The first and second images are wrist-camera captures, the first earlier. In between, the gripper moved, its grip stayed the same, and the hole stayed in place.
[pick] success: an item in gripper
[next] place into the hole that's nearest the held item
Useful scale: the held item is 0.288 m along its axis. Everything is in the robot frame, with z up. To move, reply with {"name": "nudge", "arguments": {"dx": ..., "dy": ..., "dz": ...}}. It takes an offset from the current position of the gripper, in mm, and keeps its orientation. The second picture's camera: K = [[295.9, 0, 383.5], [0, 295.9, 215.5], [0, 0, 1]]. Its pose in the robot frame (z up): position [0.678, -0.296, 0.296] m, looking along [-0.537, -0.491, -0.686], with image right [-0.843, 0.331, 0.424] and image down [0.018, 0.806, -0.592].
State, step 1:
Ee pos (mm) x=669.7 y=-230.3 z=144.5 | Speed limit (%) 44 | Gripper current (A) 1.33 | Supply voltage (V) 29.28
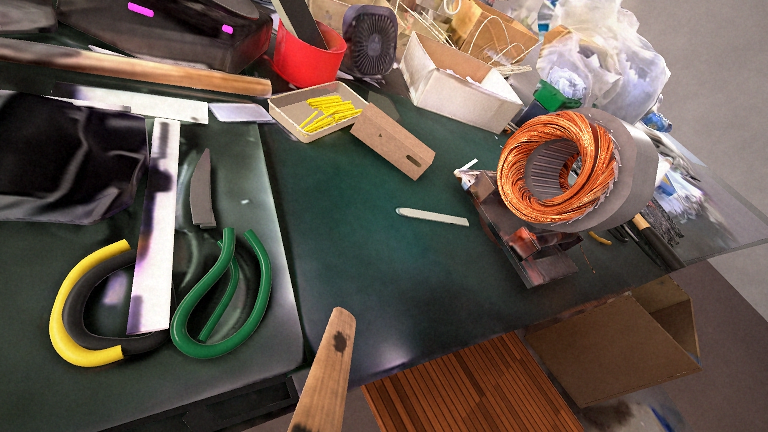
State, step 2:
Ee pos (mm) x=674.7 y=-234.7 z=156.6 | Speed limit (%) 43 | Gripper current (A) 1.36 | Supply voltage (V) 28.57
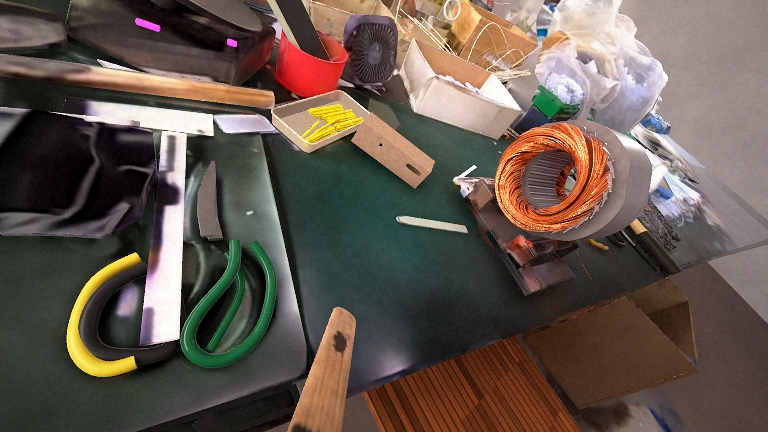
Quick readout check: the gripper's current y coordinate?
-234.7 mm
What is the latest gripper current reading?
1.36 A
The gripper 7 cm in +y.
{"name": "nudge", "arguments": {"dx": 0.0, "dy": 70.0, "dz": 0.0}}
